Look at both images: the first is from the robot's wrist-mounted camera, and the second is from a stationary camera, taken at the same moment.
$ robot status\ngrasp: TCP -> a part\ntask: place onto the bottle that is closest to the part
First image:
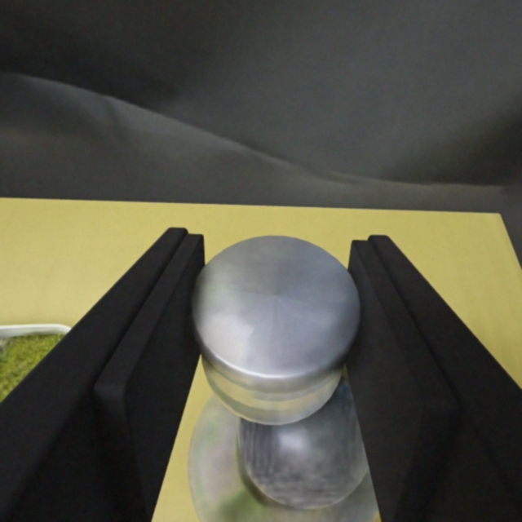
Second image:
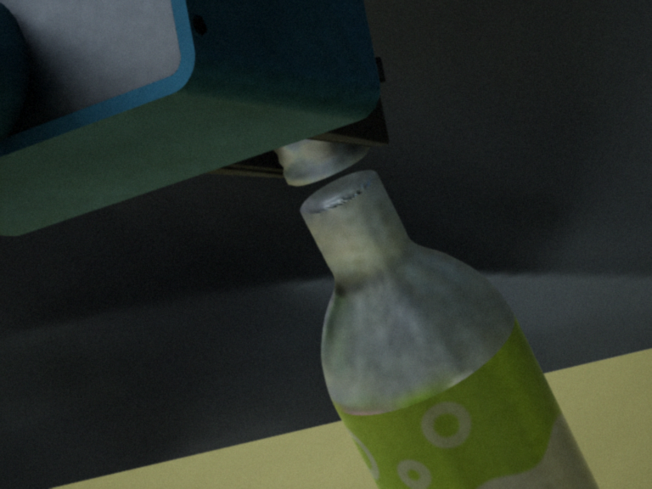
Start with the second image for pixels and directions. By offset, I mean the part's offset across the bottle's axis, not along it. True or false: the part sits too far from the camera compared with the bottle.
True
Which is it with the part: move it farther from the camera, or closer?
Move it closer to the camera, 15.2 mm.
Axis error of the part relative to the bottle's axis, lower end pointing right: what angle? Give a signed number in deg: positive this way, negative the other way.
-3
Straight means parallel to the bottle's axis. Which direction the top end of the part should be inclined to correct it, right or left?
It should be inclined to the left.
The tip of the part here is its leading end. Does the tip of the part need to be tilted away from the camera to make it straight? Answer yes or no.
yes
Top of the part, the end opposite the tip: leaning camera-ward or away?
Away
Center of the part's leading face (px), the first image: (272, 354)
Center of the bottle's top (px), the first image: (305, 428)
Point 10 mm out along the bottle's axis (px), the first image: (311, 419)
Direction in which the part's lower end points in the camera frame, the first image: [0.00, 0.63, 0.78]
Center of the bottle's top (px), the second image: (338, 192)
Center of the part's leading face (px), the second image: (330, 168)
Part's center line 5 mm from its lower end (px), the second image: (323, 154)
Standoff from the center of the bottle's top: 3.8 mm
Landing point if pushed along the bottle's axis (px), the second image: (335, 178)
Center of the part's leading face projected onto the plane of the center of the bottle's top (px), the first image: (271, 360)
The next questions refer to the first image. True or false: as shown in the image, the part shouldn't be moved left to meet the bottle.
True
